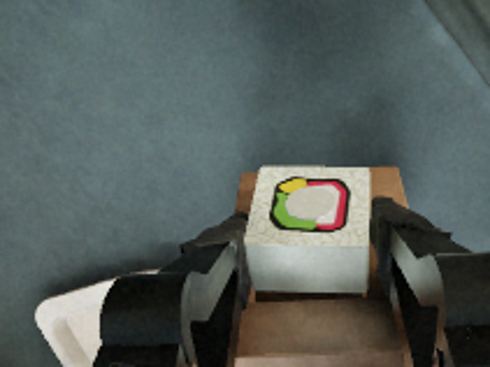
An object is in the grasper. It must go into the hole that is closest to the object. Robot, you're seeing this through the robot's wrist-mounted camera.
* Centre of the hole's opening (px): (306, 262)
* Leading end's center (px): (313, 251)
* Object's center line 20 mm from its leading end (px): (310, 206)
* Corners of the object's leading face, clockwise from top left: (266, 213), (368, 214), (367, 294), (251, 291)
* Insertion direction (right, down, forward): [0.00, 0.80, 0.59]
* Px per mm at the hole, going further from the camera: 1.8
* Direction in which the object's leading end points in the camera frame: [-0.01, 0.72, 0.70]
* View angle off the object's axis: 44 degrees
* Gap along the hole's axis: 4.7 mm
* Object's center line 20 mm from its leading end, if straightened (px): (310, 201)
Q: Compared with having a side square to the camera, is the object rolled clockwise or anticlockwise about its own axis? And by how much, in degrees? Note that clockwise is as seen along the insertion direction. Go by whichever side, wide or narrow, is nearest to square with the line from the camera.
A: Clockwise, 7 degrees
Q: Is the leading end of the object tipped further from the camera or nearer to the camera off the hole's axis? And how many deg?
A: Further, 8 degrees
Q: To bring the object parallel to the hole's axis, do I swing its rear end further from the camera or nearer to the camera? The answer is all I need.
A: Further
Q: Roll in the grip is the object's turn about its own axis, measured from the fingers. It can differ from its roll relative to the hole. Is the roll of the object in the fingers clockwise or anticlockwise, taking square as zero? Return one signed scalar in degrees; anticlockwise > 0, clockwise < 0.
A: -6
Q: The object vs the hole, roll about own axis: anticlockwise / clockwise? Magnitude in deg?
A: Clockwise, 5 degrees
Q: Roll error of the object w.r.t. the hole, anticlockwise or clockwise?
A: Clockwise
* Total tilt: 8 degrees
